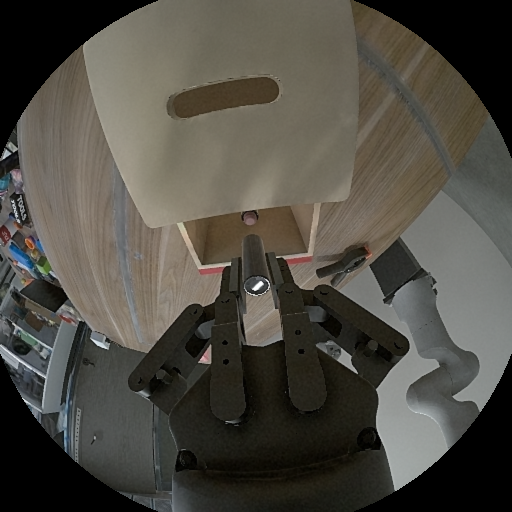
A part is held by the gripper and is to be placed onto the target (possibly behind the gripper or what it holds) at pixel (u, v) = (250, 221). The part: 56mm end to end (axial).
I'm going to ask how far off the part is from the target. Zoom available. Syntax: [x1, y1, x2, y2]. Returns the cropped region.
[200, 180, 300, 280]
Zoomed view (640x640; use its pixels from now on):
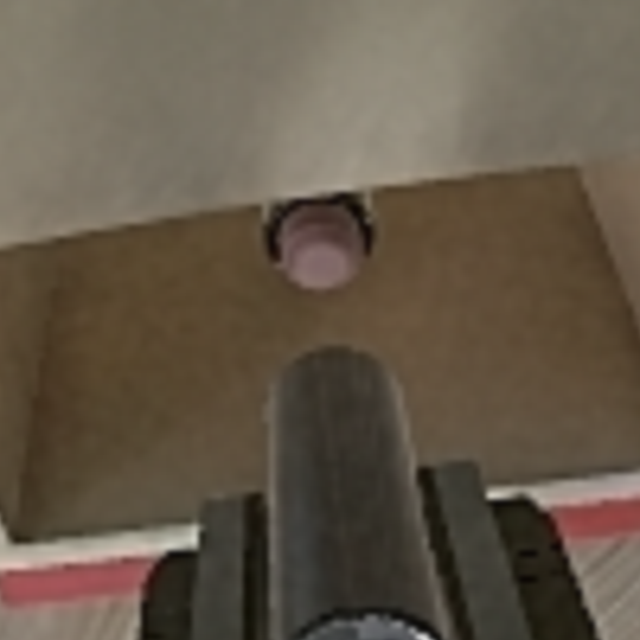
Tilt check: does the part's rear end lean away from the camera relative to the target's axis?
No
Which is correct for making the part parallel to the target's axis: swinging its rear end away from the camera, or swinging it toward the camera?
Away
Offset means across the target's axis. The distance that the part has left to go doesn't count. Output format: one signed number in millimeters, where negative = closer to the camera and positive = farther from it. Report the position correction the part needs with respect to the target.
-14.8
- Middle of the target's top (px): (322, 267)
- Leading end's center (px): (334, 406)
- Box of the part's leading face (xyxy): [268, 346, 401, 463]
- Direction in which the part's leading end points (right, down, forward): [-0.07, -0.54, 0.84]
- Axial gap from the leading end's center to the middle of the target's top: 12.6 mm
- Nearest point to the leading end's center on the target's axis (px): (326, 323)
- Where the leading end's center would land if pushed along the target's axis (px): (330, 348)
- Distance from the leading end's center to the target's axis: 14.8 mm
